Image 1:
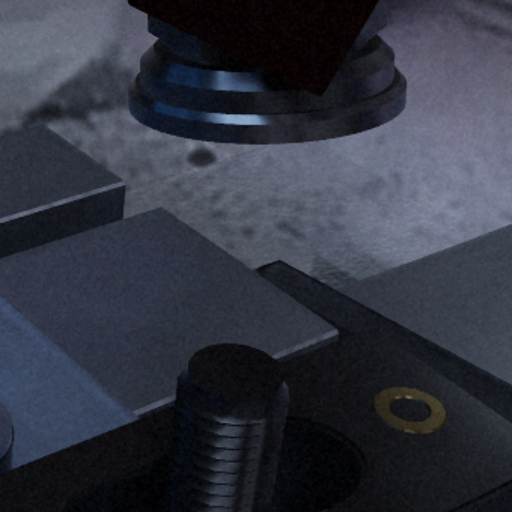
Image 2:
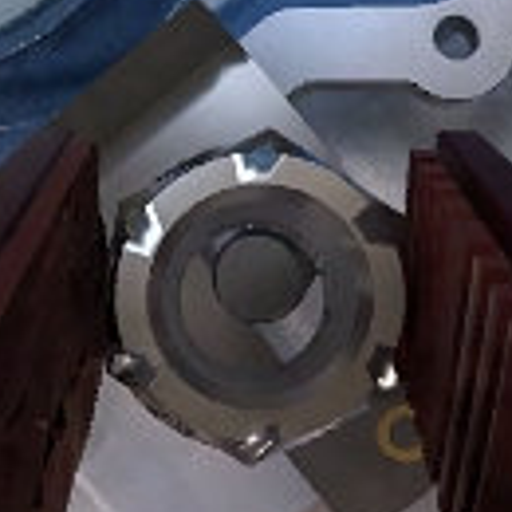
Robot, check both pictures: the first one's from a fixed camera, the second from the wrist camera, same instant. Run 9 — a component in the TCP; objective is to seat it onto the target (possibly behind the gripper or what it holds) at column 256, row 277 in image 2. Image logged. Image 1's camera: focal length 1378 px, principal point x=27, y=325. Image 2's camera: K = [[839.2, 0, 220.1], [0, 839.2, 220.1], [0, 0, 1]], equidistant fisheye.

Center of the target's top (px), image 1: x=235, y=371
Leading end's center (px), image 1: x=265, y=101
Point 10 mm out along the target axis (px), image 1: x=245, y=307
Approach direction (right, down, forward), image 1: [-0.03, 0.82, 0.57]
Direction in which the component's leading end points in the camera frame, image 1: [0.06, 0.90, 0.43]
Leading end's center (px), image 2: x=252, y=298
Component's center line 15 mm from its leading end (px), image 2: x=256, y=297
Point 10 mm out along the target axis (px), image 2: x=248, y=283
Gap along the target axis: 36.6 mm
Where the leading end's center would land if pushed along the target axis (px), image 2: x=282, y=273
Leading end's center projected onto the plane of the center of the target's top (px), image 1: x=229, y=353
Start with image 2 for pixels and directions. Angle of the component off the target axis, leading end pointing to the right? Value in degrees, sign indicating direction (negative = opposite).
-9
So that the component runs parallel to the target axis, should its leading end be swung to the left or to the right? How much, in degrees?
9° right
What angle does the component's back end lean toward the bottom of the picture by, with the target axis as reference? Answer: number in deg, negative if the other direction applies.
-6
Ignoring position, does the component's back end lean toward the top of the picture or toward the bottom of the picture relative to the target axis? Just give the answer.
Up
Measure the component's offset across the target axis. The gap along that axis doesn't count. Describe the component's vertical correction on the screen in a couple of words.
Move it down
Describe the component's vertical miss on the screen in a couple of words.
Too far up
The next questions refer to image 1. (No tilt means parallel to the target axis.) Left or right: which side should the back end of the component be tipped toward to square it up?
Right
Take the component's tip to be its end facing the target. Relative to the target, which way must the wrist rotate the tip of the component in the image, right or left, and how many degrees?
Left, 7 degrees
